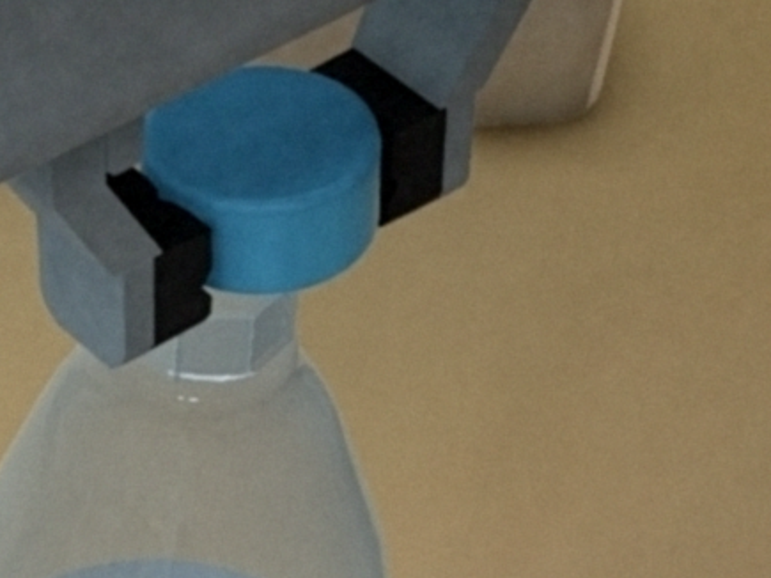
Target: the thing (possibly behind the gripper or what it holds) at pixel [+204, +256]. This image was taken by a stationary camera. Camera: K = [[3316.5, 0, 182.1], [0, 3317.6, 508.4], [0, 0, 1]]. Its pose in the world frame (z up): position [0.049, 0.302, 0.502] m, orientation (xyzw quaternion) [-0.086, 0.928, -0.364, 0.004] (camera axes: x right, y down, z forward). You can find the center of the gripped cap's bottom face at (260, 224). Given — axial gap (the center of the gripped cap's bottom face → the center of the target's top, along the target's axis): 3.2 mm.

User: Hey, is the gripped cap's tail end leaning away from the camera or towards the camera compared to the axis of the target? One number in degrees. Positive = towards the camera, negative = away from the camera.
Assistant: -4
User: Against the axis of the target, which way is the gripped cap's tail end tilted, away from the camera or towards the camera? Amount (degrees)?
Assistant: Away, 4°
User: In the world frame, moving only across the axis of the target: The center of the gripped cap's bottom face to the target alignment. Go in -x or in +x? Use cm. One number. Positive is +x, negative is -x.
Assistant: 0.65
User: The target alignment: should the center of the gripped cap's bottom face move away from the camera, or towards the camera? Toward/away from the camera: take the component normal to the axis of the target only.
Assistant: Towards
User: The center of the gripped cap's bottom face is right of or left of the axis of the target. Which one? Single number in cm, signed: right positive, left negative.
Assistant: 0.68
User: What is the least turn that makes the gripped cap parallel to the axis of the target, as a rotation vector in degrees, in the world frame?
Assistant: [-4, -5, 0]
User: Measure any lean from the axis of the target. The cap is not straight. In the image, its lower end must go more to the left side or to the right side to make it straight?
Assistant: left
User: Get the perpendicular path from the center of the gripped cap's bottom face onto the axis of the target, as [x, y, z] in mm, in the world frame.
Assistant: [6.5, 4.2, 0.0]
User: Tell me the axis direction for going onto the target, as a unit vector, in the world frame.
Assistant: [0.00, 0.00, -1.00]
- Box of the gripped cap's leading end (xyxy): [141, 153, 378, 299]
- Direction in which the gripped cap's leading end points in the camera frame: [0.02, 0.73, 0.68]
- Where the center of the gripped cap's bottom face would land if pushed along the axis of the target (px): (258, 242)
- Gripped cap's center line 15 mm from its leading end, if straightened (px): (268, 137)
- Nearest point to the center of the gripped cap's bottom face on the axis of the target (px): (206, 237)
